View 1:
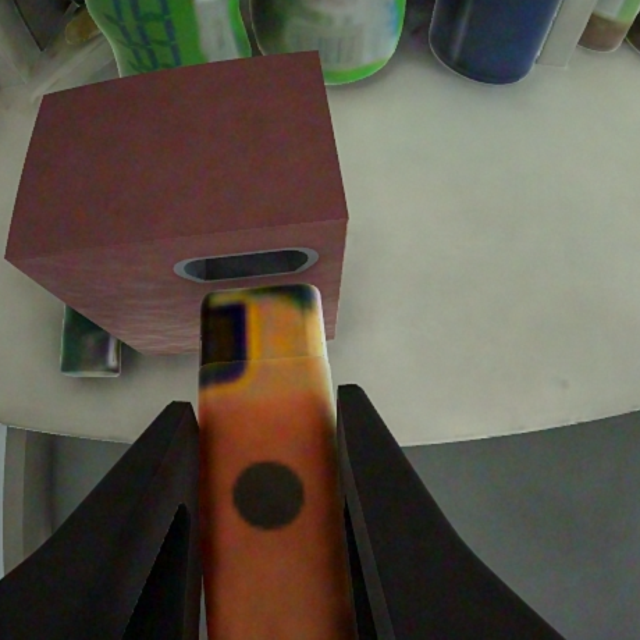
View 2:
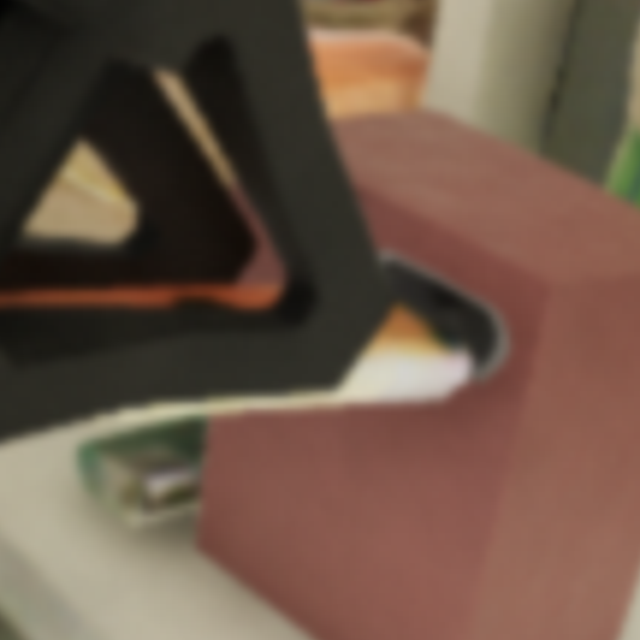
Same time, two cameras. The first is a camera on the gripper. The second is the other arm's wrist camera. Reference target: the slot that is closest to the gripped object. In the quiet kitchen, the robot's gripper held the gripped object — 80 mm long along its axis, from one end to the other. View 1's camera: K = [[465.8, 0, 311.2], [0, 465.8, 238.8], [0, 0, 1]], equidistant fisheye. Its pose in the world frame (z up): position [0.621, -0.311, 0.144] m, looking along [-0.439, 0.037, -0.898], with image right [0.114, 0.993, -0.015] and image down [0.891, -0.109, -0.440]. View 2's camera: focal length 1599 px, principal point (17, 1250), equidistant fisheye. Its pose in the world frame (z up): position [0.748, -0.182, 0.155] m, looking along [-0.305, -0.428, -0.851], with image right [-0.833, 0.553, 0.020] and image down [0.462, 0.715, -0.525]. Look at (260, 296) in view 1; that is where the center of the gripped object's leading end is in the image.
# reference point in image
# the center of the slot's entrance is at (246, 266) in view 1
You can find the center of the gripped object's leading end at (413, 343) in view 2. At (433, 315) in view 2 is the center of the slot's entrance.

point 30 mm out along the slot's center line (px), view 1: (258, 429)
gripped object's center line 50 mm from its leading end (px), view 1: (278, 579)
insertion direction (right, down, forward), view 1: [-0.11, -0.89, 0.44]
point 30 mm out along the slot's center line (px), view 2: (268, 350)
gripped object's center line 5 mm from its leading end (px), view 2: (387, 343)
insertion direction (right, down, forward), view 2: [0.83, -0.46, 0.30]
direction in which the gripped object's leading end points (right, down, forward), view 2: [0.83, -0.36, 0.43]
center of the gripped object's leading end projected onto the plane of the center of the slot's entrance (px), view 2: (440, 337)
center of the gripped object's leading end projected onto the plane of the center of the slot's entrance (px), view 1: (258, 270)
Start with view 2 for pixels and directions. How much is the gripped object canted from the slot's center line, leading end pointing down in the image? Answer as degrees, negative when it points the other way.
8
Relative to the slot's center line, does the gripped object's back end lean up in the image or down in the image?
up
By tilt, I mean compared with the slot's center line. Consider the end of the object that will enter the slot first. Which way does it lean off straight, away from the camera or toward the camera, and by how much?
Away from the camera, 4°
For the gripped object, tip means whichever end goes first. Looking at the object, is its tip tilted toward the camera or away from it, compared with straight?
away
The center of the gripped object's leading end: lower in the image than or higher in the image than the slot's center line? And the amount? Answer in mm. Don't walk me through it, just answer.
lower, 3.3 mm
